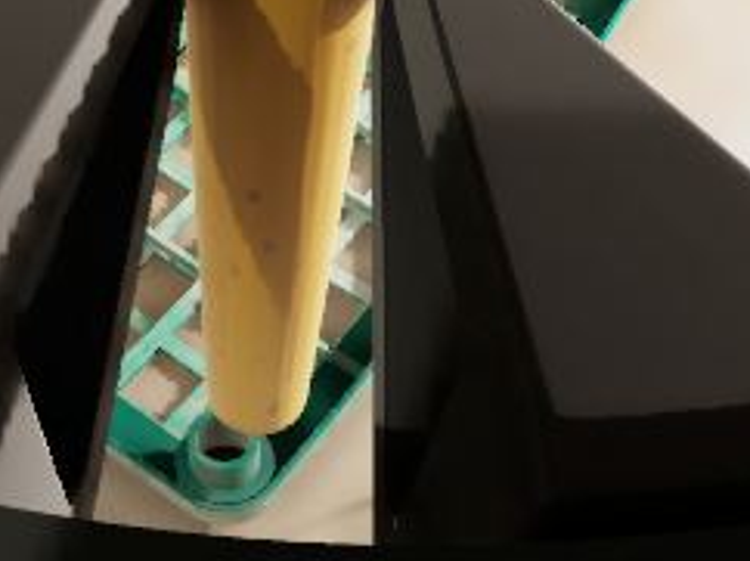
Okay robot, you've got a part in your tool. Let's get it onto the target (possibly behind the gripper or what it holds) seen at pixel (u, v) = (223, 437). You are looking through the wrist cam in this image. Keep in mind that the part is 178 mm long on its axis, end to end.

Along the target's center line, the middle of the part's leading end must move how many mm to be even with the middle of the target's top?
Can't tell exactly from this far: about 22 to 53 mm. A closer look would help.
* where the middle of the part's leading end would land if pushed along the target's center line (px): (255, 432)

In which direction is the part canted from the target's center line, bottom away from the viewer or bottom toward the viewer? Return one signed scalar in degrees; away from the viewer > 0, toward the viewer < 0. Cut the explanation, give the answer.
+1
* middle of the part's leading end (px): (257, 391)
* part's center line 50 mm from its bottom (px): (261, 312)
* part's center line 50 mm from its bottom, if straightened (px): (259, 307)
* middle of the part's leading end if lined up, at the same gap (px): (221, 397)
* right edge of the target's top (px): (259, 438)
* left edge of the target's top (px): (187, 437)
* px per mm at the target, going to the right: 4.6

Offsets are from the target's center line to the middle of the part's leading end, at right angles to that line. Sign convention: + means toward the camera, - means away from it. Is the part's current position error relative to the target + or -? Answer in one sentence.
The error is -.
